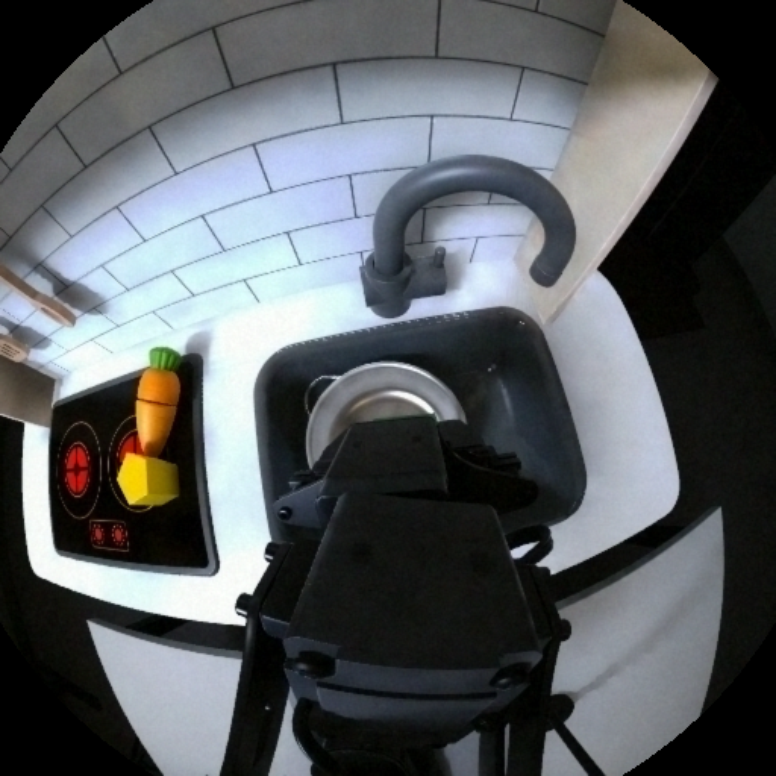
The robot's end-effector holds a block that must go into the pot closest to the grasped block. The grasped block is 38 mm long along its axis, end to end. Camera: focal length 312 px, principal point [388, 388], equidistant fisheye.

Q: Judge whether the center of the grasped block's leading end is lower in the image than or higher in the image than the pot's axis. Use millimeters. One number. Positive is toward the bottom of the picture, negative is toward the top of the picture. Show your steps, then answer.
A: Bottom at [406, 437], pot at [386, 439]
Gap along the axis ≈ 36.4 mm
Pushed straight in, it lands at [405, 444]
Its miss has a component of 5.4 px toward the bottom of the picture
Scale that way ≈ 1.36 px/mm
Offset = 5.4 / 1.36 = 4.0 mm
So: 4.0

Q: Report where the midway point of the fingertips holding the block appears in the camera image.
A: [404, 442]

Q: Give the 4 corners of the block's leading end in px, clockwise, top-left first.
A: [374, 418], [434, 412], [438, 454], [379, 460]

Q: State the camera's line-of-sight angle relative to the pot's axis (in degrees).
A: 8°

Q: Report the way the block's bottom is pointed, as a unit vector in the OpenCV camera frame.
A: [0.09, -0.07, 0.99]
